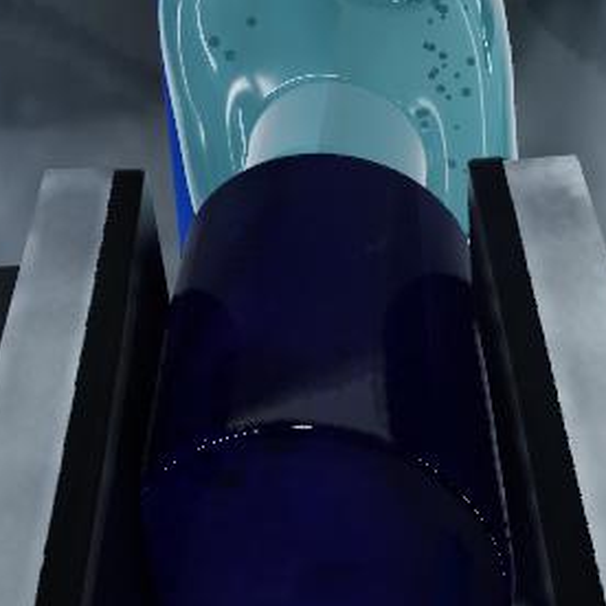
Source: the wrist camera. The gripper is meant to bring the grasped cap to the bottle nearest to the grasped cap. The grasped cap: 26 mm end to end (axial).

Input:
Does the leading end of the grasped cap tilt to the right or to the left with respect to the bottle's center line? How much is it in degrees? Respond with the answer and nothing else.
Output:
left, 4°
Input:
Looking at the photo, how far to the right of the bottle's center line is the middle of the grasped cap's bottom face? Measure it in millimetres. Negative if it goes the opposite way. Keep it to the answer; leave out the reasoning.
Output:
0
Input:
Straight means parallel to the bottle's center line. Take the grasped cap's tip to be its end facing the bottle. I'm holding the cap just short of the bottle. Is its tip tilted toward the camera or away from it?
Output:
Toward the camera.
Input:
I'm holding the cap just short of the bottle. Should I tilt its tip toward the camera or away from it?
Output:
Away from the camera.
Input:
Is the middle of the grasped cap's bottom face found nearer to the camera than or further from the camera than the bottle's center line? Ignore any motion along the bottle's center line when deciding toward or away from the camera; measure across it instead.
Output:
further
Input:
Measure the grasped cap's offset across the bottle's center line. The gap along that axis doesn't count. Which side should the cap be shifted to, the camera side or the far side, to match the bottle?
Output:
The camera side, 2 mm.
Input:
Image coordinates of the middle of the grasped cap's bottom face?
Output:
(327, 271)
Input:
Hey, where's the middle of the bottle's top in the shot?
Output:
(337, 164)
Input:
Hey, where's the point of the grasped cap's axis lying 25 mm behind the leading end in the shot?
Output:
(312, 558)
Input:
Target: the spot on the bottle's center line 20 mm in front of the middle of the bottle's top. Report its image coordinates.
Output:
(314, 311)
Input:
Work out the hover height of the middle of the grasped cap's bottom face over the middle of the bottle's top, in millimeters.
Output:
13 mm
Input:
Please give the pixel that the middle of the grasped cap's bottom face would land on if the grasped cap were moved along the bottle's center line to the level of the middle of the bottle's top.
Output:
(339, 183)
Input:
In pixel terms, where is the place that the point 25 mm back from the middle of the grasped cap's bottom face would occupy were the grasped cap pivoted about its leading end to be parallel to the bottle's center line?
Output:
(289, 532)
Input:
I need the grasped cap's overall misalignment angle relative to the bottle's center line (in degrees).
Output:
5°
